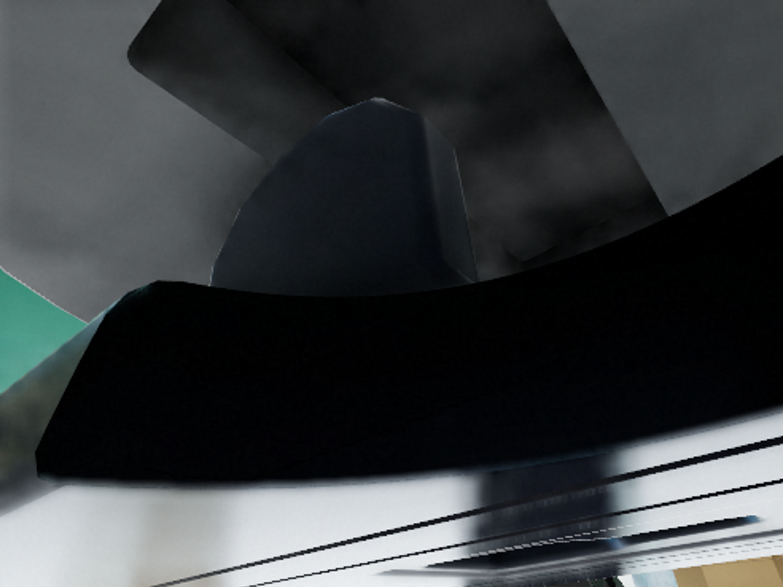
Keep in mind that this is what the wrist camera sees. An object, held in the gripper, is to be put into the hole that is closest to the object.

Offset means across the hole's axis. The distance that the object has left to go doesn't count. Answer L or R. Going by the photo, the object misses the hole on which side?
L
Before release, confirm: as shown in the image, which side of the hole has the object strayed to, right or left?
Left
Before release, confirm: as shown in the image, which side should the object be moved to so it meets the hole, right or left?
Right
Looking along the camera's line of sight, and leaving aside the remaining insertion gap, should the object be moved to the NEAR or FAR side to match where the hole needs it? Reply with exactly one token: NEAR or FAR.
NEAR
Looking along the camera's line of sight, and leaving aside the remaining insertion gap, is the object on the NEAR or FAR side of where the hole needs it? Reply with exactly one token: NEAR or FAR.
FAR
